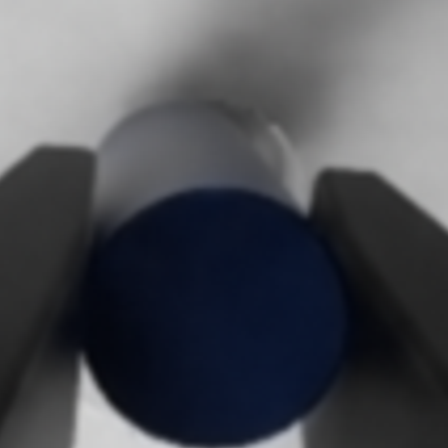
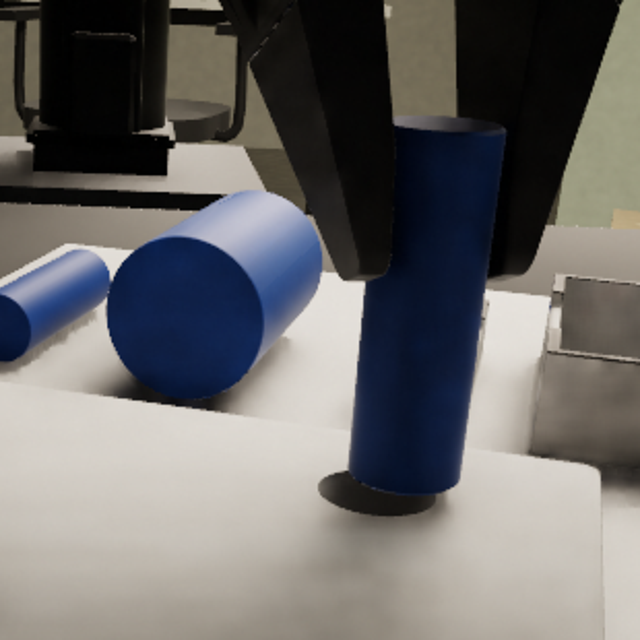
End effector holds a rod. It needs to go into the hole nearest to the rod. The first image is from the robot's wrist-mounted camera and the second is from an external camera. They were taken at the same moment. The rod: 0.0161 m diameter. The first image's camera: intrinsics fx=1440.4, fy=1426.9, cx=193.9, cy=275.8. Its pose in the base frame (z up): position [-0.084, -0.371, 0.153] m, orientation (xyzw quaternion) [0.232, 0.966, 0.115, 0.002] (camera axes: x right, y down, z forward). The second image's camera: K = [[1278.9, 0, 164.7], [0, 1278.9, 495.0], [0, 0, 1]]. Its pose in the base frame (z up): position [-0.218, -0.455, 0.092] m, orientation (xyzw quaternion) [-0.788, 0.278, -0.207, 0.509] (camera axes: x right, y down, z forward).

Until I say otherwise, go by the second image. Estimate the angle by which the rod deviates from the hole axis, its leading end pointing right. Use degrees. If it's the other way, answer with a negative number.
0.7

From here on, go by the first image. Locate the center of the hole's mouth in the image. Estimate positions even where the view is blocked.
[211, 192]

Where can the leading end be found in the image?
[175, 188]

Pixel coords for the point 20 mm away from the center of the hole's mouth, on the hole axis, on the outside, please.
[226, 233]

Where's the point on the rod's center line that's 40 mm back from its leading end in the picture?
[206, 287]

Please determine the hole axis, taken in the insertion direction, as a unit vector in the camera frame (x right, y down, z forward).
[-0.05, -0.22, 0.97]

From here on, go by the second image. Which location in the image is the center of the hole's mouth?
[376, 491]

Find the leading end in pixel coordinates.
[403, 475]

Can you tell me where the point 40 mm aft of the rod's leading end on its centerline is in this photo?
[434, 194]

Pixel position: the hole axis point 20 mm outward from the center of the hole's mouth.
[391, 359]

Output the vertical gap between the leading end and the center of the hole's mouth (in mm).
2.7 mm

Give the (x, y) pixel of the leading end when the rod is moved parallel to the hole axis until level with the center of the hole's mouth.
[401, 492]

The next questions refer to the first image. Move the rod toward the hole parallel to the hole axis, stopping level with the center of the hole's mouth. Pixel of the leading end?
[173, 183]
